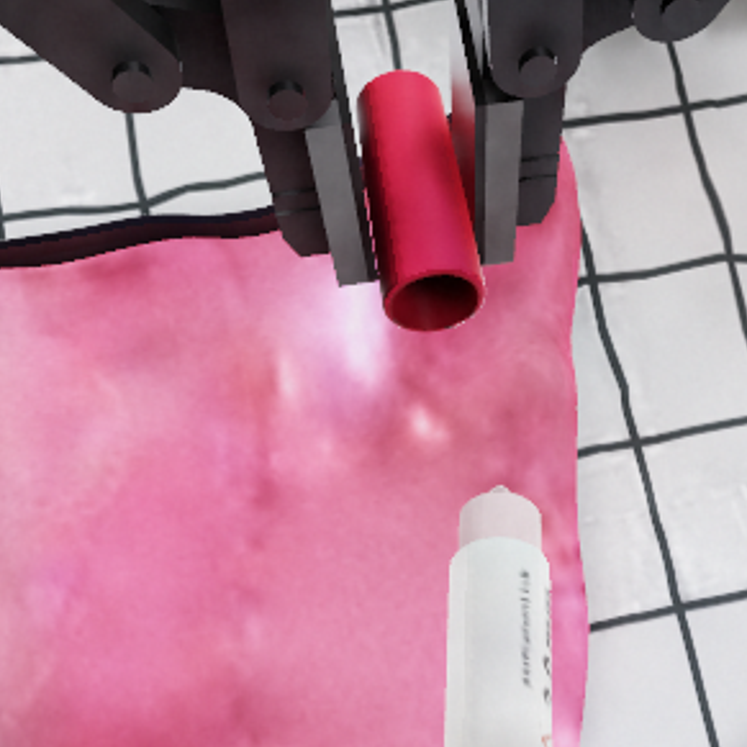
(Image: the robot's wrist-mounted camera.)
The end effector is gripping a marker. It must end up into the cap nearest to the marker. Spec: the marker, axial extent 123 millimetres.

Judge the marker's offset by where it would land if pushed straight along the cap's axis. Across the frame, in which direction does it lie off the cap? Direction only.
right
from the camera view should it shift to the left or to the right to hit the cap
to the left
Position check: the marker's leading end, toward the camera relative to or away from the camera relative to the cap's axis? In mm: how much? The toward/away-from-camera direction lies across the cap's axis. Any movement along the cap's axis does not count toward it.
5.3 mm away
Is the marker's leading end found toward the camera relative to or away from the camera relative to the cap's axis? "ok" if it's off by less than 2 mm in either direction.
Away
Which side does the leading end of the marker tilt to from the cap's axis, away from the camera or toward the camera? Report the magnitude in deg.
16 deg away
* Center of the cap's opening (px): [435, 303]
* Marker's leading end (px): [500, 489]
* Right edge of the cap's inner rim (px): [478, 294]
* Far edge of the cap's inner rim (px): [440, 328]
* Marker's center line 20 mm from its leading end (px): [499, 593]
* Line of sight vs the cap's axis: 56 deg
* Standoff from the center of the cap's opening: 30.0 mm
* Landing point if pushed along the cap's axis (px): [467, 316]
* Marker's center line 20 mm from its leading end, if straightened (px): [522, 609]
